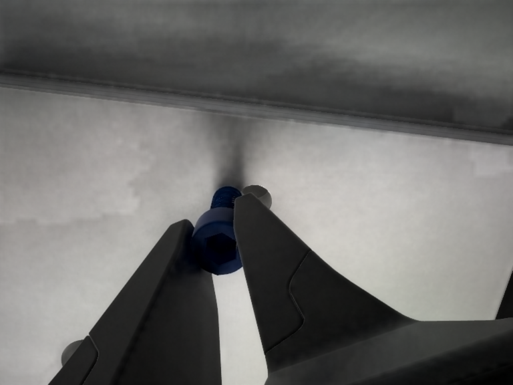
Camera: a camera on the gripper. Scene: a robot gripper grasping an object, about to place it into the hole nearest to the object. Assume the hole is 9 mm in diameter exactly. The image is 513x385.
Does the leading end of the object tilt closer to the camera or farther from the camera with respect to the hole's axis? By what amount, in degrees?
0°
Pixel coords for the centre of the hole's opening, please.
[254, 201]
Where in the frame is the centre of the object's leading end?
[228, 199]
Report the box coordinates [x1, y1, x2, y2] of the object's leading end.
[212, 185, 243, 213]
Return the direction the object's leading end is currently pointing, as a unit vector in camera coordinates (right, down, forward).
[0.00, -0.34, 0.94]
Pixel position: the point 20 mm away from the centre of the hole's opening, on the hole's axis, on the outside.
[254, 233]
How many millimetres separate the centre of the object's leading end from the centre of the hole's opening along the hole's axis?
1 mm
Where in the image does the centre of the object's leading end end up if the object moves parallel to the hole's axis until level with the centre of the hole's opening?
[228, 199]
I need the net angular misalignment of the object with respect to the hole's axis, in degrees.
0
